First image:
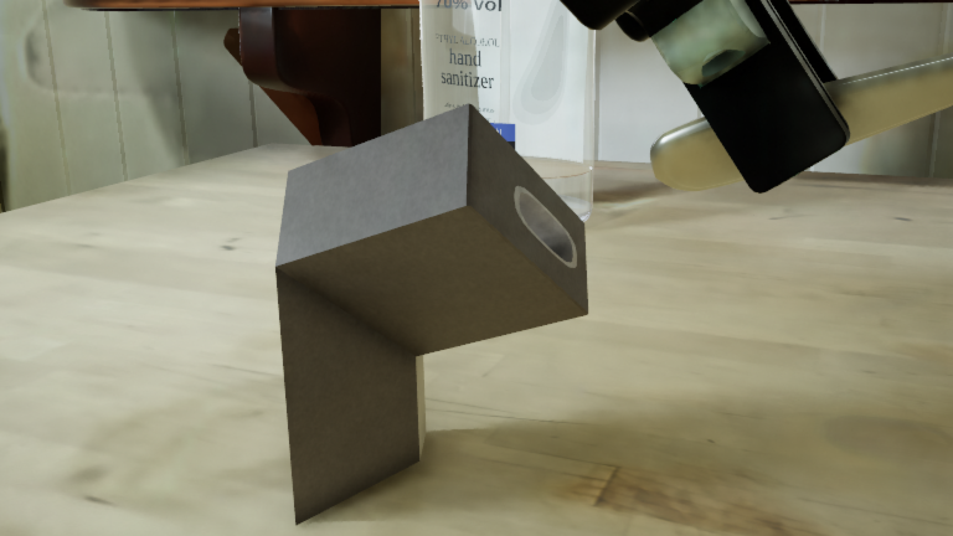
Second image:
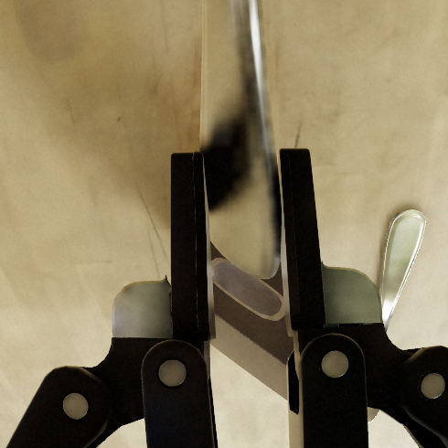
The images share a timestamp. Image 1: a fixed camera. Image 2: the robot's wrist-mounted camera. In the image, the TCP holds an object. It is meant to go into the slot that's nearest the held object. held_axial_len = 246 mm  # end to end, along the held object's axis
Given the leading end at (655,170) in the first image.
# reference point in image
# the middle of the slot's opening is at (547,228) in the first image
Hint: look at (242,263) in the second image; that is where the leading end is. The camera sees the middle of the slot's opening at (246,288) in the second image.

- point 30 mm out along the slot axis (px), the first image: (664,194)
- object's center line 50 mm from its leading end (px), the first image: (886,100)
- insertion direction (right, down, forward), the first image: [-0.85, 0.24, 0.46]
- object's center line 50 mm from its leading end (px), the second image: (235,141)
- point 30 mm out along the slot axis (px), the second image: (241,244)
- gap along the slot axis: 29.6 mm
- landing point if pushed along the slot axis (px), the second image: (246,303)
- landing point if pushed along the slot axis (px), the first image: (539,205)
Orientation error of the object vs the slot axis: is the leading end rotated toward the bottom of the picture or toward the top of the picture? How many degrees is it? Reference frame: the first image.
0°
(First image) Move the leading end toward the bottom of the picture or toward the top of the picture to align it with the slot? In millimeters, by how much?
down, 5.8 mm
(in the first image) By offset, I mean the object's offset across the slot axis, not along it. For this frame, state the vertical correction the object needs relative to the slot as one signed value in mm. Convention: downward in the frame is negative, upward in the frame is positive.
-5.8 mm
